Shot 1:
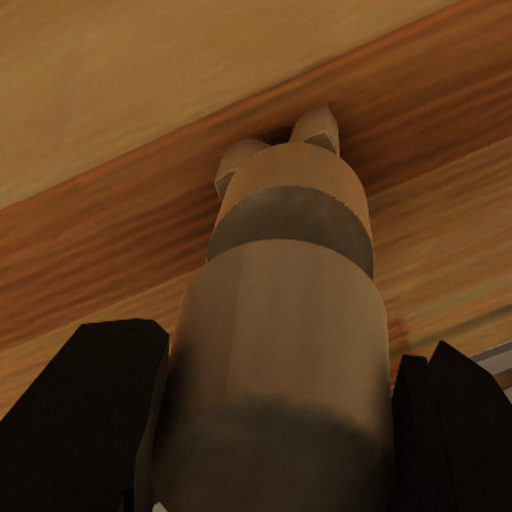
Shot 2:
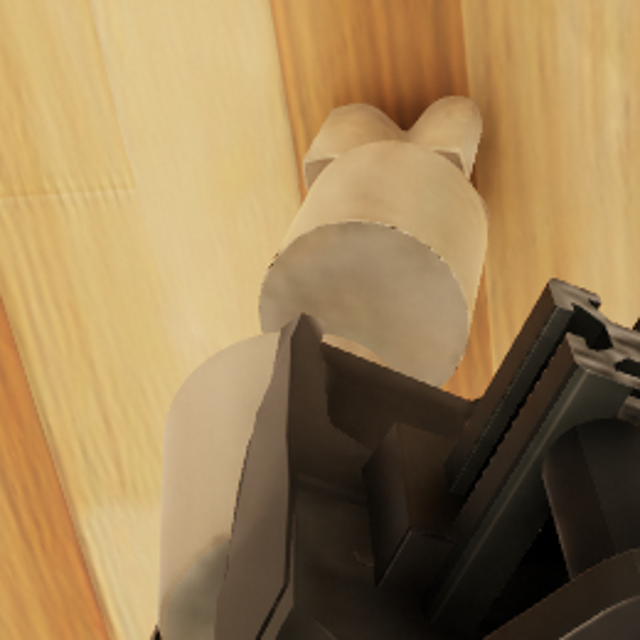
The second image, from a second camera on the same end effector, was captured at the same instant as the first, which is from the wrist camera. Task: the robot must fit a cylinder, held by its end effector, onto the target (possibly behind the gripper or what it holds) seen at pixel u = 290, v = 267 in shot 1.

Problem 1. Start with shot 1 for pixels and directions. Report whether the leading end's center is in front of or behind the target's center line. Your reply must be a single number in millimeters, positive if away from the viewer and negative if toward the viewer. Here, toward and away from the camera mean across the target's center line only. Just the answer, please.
-3.3
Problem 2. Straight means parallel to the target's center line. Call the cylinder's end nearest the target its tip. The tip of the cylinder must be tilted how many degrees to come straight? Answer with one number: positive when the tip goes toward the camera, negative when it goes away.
-16°
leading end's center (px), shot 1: [282, 320]
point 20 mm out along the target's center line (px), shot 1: [286, 313]
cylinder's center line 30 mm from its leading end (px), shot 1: [270, 482]
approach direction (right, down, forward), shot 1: [0.06, -0.45, 0.89]
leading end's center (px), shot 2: [292, 433]
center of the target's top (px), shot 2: [362, 321]
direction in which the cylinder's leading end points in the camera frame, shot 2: [-0.11, -0.63, 0.77]
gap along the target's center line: 30.4 mm
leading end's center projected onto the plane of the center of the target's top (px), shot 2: [339, 314]
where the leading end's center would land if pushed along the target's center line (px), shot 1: [289, 248]
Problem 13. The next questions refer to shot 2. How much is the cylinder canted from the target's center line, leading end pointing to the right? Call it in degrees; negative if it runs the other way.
-16
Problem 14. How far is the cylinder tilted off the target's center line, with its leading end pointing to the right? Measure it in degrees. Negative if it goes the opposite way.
-16
